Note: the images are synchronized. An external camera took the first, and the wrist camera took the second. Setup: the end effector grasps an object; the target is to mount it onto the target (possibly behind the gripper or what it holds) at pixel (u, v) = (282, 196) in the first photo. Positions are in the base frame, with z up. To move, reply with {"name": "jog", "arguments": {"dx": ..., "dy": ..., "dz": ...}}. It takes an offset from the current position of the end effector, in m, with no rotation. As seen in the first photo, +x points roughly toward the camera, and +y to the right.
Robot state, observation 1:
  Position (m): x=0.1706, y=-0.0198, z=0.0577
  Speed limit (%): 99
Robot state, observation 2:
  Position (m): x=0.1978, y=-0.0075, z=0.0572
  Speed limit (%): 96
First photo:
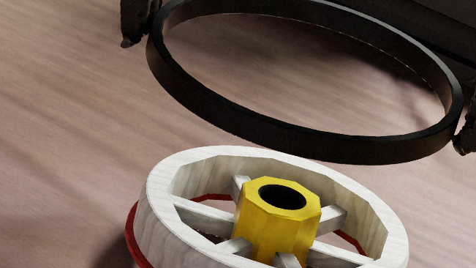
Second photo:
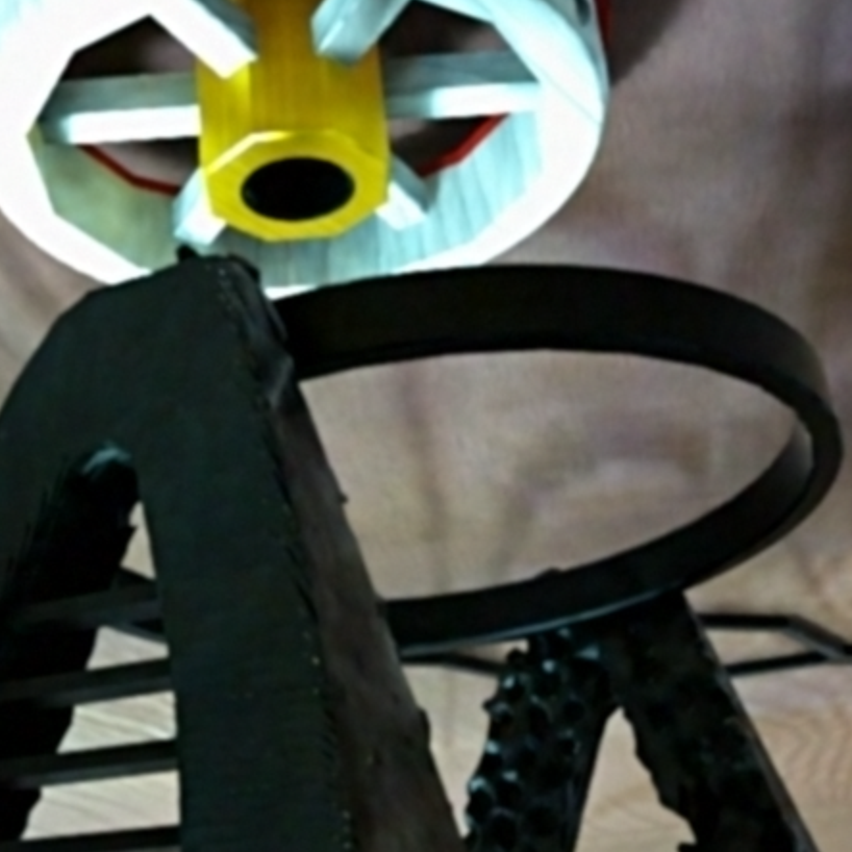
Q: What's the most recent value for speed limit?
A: 96%

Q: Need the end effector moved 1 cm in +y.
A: {"name": "jog", "arguments": {"dx": 0.0000, "dy": 0.0100, "dz": 0.0000}}

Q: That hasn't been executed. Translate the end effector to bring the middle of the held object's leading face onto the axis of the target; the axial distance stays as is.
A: {"name": "jog", "arguments": {"dx": -0.0102, "dy": 0.0034, "dz": 0.0000}}
